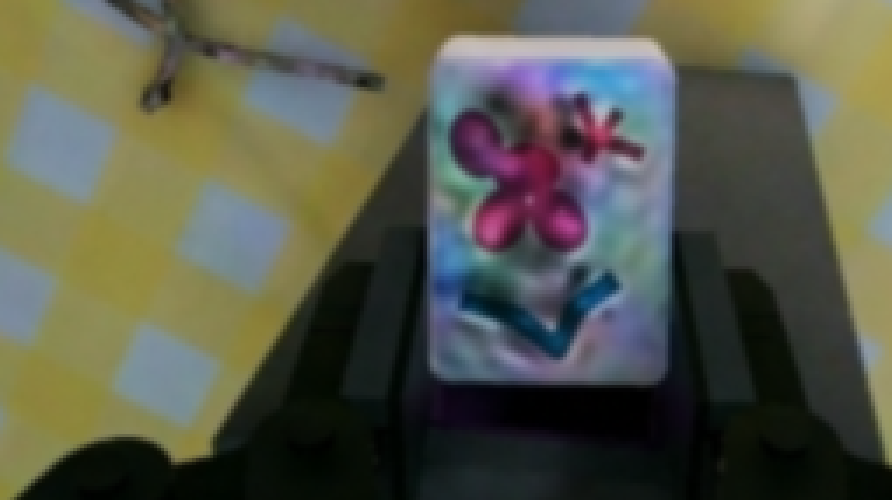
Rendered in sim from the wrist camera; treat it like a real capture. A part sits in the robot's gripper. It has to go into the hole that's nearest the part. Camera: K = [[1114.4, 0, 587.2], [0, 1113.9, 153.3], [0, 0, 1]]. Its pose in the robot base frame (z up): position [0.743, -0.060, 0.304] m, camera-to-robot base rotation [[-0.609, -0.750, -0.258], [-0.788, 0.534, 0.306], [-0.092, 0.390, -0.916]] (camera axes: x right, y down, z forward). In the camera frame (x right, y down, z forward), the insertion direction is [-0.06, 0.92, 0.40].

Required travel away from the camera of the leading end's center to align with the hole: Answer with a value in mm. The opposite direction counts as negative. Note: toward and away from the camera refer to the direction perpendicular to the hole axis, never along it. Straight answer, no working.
+0.2

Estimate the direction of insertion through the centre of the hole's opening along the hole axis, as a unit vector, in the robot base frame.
[-0.75, 0.66, 0.00]

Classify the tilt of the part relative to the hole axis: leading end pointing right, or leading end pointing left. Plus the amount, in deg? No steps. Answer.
right, 1°

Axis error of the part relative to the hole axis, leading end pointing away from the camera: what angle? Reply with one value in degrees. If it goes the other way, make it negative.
-10

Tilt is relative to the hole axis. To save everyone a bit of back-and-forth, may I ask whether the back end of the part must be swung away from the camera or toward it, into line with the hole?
Toward

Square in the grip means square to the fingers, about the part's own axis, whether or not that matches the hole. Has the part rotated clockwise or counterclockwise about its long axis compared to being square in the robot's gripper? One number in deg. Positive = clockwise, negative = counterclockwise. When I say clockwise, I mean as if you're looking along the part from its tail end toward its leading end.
0

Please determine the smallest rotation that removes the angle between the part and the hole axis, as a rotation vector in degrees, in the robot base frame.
[-6, -7, -2]

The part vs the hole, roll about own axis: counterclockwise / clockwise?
counterclockwise

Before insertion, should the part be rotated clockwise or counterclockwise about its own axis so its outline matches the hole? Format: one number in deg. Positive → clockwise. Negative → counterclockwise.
+7

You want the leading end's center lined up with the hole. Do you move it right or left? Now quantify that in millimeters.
left, 0.6 mm

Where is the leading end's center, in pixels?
(547,355)

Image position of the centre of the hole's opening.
(542,382)

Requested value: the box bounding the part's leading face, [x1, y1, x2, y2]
[429, 324, 666, 390]

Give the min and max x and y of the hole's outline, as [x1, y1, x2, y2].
[411, 329, 658, 442]

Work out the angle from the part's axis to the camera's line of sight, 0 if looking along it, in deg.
66°

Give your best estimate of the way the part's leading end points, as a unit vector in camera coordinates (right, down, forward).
[-0.04, 0.97, 0.24]

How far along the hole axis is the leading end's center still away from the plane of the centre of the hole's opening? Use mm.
4.6 mm

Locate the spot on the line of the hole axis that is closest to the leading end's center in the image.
(543,354)

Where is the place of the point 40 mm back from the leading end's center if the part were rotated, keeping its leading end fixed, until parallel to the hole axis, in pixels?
(562,80)

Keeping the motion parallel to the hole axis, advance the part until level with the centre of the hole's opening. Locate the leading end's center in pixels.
(546,383)
